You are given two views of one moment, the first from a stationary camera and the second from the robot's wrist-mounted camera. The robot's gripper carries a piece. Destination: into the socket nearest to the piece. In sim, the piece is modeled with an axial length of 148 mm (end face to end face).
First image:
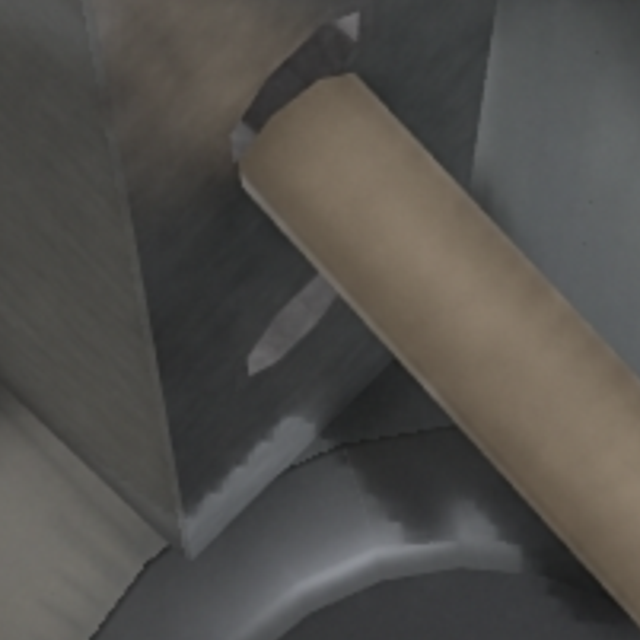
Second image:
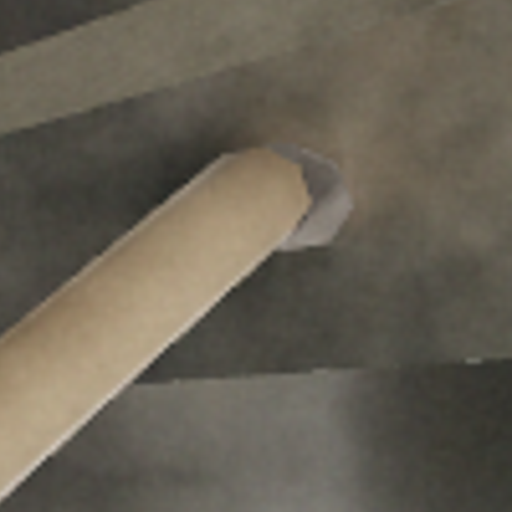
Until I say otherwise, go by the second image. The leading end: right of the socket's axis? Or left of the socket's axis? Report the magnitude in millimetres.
2.2 mm left

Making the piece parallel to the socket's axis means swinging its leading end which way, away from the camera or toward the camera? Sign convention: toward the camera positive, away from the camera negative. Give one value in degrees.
6

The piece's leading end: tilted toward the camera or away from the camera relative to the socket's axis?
away
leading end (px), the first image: (297, 129)
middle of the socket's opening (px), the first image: (295, 87)
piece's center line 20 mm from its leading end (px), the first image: (489, 338)
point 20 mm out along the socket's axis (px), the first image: (510, 278)
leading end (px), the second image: (254, 195)
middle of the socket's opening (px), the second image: (282, 197)
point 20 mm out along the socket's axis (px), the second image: (186, 302)
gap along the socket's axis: 1.8 mm
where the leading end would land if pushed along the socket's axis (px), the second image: (263, 186)
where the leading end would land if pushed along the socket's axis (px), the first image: (278, 112)
